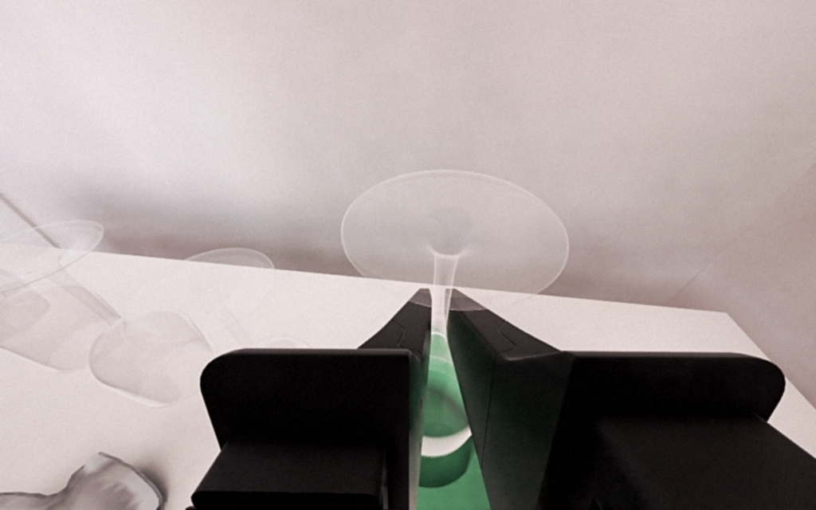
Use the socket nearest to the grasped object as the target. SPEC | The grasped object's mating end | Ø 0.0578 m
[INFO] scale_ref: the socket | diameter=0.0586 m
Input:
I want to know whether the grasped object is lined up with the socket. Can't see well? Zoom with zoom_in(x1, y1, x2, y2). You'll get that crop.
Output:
zoom_in(260, 90, 680, 510)
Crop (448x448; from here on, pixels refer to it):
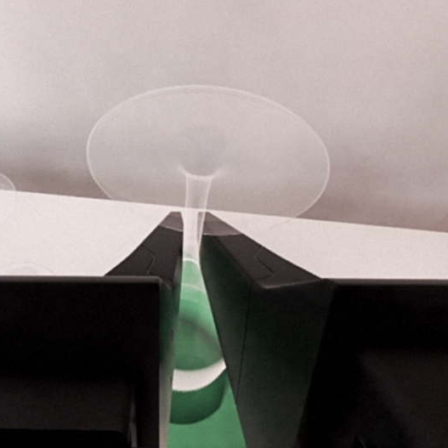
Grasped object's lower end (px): [180, 332]
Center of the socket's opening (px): [179, 352]
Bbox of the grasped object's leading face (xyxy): [132, 285, 230, 392]
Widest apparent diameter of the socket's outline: 126 px
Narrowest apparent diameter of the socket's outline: 109 px
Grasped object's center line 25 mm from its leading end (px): [183, 314]
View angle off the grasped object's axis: 19°
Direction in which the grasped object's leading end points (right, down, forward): [0.01, 0.73, 0.68]
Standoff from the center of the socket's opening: 1.9 mm
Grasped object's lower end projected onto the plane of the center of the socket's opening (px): [180, 333]
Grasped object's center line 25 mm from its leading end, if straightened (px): [183, 313]
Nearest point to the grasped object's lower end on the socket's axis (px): [179, 351]

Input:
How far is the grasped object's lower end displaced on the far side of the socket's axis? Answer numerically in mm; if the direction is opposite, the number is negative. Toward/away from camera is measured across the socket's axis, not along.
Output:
9.6

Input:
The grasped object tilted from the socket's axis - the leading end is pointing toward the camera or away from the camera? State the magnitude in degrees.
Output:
1° away

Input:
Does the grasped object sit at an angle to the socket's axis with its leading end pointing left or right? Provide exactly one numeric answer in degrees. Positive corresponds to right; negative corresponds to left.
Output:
0
